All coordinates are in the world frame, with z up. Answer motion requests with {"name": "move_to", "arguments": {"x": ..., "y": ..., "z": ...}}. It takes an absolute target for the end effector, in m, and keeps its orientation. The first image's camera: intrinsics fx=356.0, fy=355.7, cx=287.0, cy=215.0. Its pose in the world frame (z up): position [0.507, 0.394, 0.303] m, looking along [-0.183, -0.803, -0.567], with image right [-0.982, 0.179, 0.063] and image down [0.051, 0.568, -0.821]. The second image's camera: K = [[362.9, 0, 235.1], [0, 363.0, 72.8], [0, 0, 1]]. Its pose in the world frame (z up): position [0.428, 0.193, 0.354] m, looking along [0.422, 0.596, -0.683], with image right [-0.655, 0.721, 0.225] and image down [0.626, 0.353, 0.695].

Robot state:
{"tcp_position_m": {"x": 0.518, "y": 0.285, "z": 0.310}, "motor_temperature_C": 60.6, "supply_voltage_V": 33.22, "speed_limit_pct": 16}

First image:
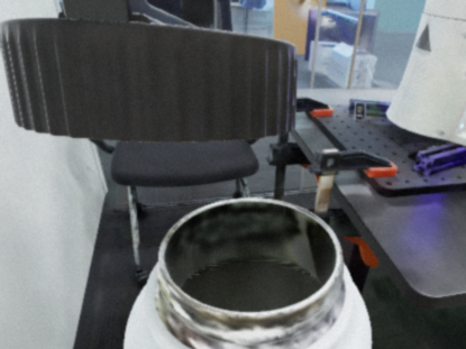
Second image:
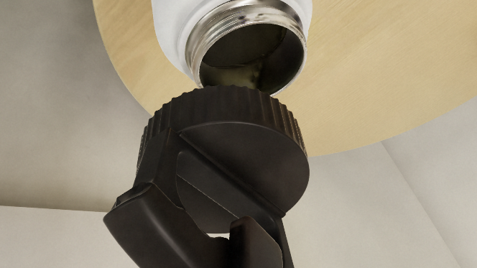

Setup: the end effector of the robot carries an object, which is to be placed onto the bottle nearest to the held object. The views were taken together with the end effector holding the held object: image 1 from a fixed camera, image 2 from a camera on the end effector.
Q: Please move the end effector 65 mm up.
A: {"name": "move_to", "arguments": {"x": 0.518, "y": 0.285, "z": 0.375}}

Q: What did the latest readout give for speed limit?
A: 16%

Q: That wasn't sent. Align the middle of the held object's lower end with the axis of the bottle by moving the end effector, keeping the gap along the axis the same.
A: {"name": "move_to", "arguments": {"x": 0.496, "y": 0.297, "z": 0.310}}
